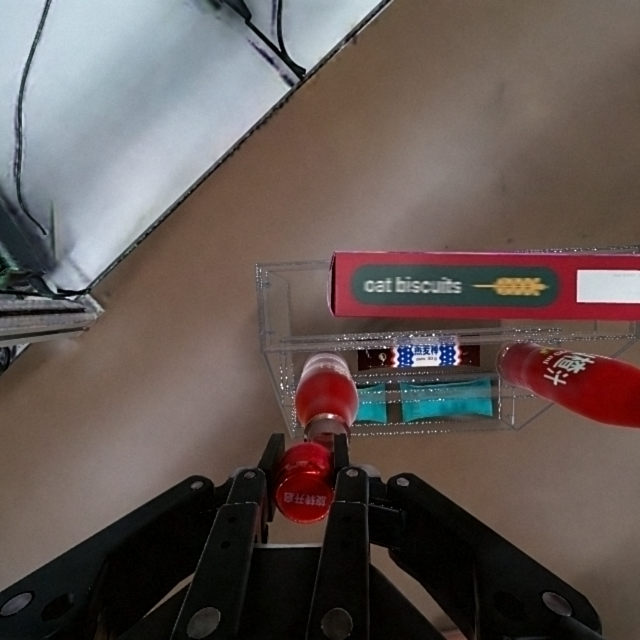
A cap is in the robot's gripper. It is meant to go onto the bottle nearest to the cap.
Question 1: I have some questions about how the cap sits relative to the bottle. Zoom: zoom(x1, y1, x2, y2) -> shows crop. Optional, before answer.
zoom(240, 400, 380, 540)
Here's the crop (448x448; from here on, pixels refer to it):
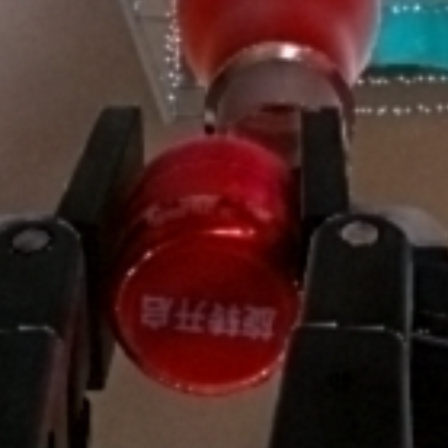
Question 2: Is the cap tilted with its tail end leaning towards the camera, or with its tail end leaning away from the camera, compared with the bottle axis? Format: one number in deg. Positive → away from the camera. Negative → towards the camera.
6
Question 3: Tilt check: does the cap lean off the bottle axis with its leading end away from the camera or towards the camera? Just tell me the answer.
Towards
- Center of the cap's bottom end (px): (216, 217)
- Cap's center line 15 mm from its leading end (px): (210, 292)
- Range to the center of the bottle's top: 16.8 cm
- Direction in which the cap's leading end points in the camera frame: [0.01, -0.17, 0.99]
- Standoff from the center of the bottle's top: 15 mm
